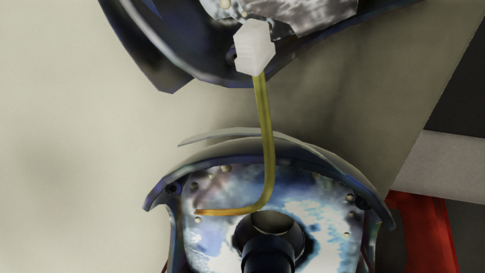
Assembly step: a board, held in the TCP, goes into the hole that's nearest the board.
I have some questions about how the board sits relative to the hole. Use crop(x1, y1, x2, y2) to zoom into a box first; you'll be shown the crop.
crop(230, 123, 380, 273)
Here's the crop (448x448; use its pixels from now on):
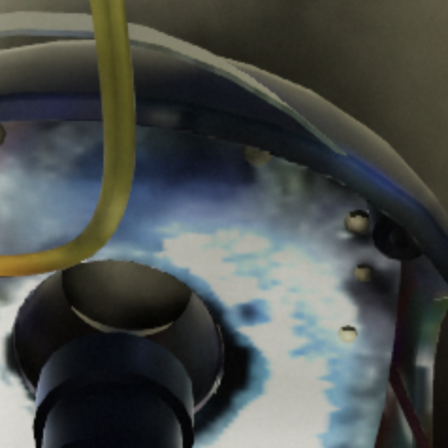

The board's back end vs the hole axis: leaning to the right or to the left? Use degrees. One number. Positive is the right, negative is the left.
+4

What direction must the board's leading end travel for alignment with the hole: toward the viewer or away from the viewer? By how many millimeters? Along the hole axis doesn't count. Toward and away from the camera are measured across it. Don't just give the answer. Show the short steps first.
Leading end at [114, 391], hole at [116, 351]
Gap along the axis ≈ 10.1 mm
Pushed straight in, it lands at [122, 333]
Its miss has a component of 19.1 px toward the viewer
Scale that way ≈ 7.36 px/mm
Offset = 19.1 / 7.36 = 2.6 mm
Answer: Away, 2.6 mm

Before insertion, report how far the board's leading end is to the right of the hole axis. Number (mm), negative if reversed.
+0.4
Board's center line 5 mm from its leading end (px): [113, 424]
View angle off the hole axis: 37°
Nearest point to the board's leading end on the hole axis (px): [108, 410]
